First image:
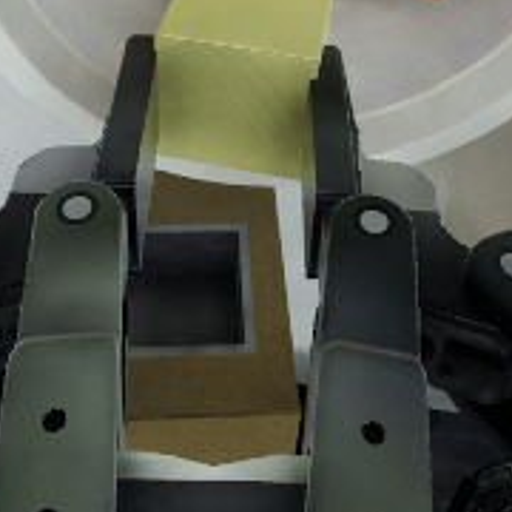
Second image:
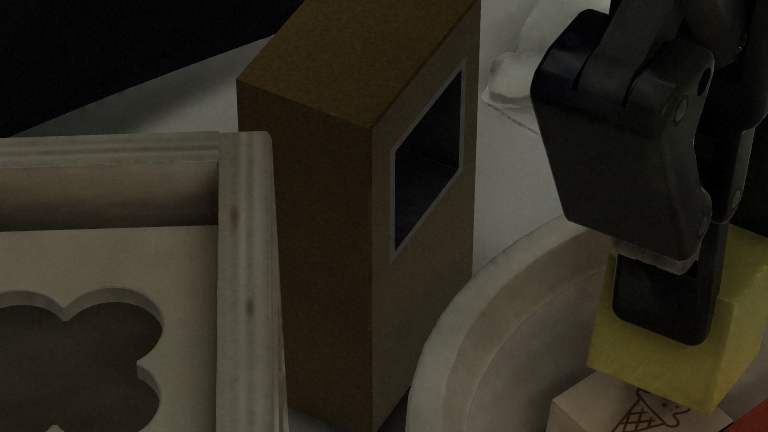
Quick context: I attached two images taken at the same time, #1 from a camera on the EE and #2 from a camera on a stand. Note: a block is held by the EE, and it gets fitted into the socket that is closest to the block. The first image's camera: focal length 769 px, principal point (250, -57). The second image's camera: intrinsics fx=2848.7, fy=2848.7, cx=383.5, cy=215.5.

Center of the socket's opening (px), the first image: (177, 285)
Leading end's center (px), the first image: (244, 117)
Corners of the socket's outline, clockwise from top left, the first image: (118, 232), (238, 230), (245, 344), (106, 348)
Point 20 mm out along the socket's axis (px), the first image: (178, 231)
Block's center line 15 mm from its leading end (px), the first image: (247, 62)
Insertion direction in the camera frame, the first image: [-0.05, 0.86, 0.51]
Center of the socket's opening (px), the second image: (428, 160)
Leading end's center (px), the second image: (623, 280)
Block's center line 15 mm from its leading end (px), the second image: (685, 304)
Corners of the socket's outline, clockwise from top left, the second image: (461, 68), (458, 168), (394, 251), (395, 151)
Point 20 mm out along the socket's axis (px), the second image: (505, 189)
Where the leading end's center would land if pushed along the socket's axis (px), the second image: (399, 194)
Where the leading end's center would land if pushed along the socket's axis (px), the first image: (233, 286)
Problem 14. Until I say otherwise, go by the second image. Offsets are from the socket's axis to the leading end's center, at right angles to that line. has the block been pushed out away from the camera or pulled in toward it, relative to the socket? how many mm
pulled in toward the camera, 10 mm
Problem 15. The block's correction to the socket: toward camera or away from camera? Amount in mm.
Away from camera, 10 mm.
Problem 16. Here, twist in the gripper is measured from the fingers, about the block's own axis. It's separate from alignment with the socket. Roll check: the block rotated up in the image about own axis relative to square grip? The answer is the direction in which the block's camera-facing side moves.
Yes
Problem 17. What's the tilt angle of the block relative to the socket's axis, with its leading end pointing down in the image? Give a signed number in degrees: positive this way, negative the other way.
0
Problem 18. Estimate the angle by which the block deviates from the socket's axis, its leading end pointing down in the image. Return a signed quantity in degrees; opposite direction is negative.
0
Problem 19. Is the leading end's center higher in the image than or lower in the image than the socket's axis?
Lower
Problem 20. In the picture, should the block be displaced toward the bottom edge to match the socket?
No
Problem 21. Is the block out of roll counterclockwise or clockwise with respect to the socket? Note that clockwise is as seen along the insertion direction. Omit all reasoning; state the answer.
Clockwise
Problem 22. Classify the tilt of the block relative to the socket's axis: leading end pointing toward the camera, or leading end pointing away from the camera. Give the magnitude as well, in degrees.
0°
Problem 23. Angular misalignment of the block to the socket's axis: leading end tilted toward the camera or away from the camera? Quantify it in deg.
0°
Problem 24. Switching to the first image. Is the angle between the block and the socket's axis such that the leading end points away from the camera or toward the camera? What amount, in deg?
0°
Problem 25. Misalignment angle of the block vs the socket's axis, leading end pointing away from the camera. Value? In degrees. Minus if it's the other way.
0
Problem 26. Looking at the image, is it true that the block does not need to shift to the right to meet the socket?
Yes
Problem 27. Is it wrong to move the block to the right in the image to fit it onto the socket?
Yes
